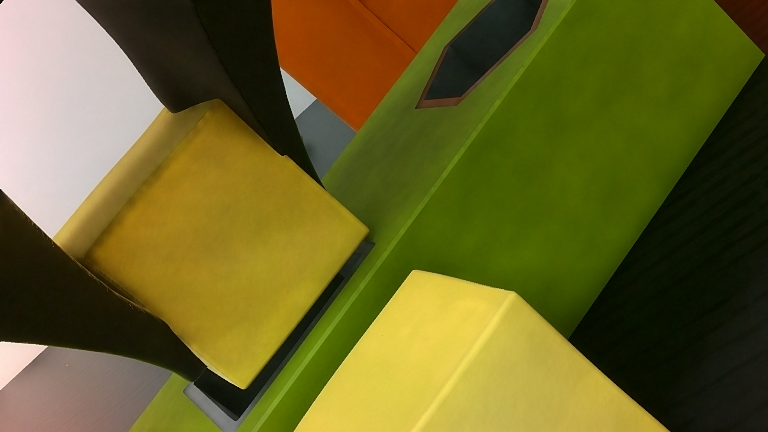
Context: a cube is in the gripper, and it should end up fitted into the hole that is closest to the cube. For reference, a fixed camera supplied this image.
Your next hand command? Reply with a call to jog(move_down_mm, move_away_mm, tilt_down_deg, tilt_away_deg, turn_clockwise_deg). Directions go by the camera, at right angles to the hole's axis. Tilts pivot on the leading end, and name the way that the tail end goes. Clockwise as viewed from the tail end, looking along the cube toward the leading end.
jog(4.0, 1.9, 2, 4, 2)

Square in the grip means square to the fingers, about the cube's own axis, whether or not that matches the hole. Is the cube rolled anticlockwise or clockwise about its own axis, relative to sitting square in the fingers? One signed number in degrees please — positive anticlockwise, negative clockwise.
-1.8

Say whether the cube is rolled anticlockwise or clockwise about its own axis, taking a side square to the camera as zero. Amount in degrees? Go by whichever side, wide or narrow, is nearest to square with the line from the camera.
7.5° anticlockwise

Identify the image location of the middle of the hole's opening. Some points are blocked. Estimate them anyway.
[272, 323]

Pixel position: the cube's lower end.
[275, 297]

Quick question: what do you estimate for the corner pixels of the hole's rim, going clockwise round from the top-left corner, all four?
[302, 238], [362, 254], [236, 423], [192, 383]

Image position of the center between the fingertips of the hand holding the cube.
[226, 263]

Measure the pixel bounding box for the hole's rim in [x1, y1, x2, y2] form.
[192, 238, 362, 423]

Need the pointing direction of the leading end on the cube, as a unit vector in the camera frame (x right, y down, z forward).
[0.67, 0.64, 0.37]

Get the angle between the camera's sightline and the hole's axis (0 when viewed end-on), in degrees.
72.3

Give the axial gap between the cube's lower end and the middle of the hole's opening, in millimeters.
3.1

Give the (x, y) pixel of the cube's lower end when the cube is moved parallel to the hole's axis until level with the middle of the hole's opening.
[288, 307]
